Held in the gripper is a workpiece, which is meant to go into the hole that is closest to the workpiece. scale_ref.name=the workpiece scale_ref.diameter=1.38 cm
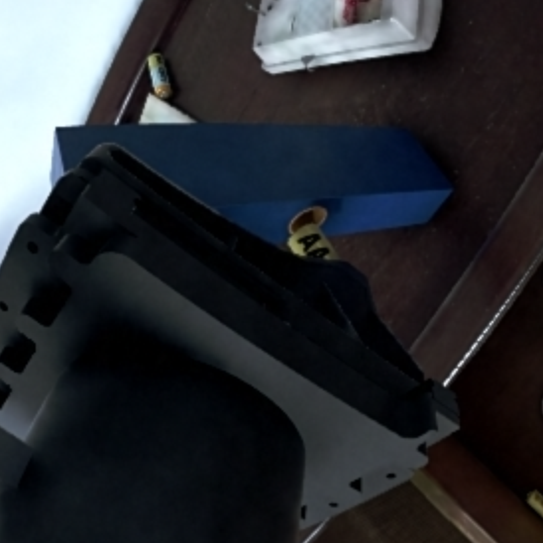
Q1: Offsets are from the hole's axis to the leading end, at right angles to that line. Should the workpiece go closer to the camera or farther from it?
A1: Farther
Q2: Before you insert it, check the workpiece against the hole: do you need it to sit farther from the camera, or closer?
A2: Farther
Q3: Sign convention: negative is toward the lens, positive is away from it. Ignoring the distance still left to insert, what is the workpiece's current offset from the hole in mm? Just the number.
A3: -4
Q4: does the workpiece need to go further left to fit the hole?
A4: no
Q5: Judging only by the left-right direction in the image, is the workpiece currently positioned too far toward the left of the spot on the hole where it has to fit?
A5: Yes
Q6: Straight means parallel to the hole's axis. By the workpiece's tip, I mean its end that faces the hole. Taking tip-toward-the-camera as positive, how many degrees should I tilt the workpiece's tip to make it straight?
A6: -8 degrees
